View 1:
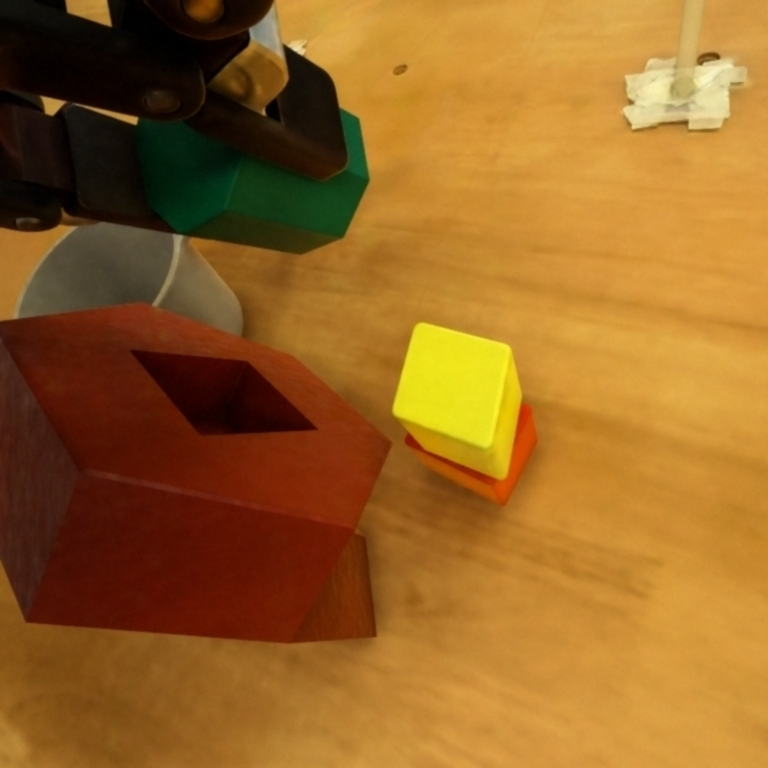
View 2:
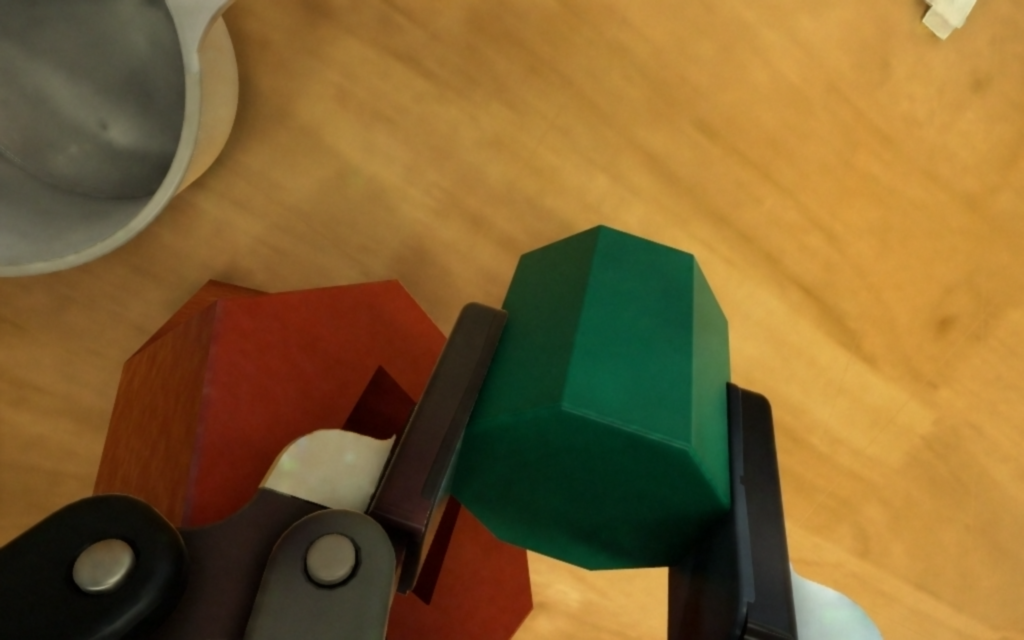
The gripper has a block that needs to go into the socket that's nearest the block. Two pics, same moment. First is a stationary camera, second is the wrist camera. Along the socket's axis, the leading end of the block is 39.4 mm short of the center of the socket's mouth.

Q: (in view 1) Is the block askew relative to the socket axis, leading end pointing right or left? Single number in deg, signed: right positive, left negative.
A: 1
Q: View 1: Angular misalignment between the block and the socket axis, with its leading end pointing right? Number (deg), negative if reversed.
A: 1
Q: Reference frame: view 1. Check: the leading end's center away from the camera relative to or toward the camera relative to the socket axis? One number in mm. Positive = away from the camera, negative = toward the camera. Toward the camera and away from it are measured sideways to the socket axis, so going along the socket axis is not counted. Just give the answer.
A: 4.3
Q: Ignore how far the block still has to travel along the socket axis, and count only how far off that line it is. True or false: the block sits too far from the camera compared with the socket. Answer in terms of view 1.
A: True
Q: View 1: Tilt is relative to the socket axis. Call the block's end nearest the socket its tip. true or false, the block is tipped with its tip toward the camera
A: false
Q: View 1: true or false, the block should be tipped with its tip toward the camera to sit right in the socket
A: true
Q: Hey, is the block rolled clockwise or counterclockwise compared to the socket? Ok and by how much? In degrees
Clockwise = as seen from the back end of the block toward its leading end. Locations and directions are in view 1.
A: 5° counterclockwise
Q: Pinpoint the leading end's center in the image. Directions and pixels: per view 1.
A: (230, 231)
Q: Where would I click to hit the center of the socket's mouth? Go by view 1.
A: (228, 391)
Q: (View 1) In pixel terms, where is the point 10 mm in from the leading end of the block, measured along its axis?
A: (243, 193)
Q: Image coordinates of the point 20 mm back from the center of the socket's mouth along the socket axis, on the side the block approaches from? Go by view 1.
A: (256, 327)
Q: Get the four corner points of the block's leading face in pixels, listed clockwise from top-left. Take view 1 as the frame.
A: (140, 199), (265, 226), (305, 258), (182, 238)
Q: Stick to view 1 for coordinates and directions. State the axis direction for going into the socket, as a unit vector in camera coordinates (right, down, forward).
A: [-0.46, 0.84, 0.29]
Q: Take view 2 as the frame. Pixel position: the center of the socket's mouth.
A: (402, 478)
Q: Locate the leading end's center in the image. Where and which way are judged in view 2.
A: (500, 417)
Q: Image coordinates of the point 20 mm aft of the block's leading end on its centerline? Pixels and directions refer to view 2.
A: (604, 395)
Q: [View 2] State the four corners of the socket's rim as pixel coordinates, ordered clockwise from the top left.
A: (379, 363), (474, 465), (428, 606), (301, 495)
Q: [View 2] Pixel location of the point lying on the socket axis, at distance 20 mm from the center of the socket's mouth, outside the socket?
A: (470, 454)
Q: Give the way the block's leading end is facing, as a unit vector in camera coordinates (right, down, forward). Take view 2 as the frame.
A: [-0.82, 0.26, 0.51]
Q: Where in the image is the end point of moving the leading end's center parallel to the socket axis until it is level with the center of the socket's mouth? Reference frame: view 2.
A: (348, 473)
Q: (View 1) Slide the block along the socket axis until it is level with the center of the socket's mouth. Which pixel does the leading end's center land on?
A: (176, 365)
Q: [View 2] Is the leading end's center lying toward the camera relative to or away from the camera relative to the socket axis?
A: Toward
